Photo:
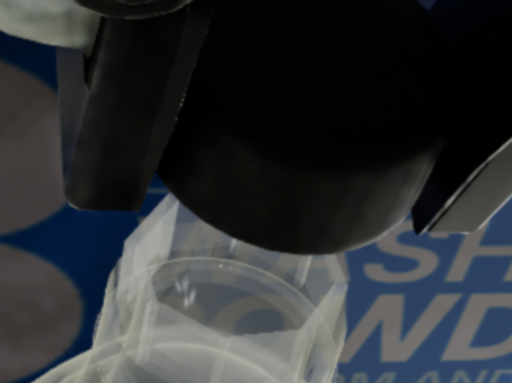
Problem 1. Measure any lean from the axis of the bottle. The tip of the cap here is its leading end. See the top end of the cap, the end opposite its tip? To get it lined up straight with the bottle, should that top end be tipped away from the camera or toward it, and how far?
Away from the camera, 6 degrees.
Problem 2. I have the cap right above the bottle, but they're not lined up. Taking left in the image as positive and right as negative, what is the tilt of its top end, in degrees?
-4°
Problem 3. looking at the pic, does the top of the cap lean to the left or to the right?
right
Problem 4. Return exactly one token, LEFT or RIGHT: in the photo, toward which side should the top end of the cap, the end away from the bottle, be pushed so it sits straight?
LEFT
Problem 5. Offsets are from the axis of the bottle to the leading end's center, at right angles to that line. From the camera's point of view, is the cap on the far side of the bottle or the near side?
The far side
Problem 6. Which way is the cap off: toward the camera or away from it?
Away from the camera, 3.5 mm.
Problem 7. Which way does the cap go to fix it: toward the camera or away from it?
Toward the camera, 3.5 mm.
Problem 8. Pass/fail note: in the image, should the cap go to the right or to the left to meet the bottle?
To the left
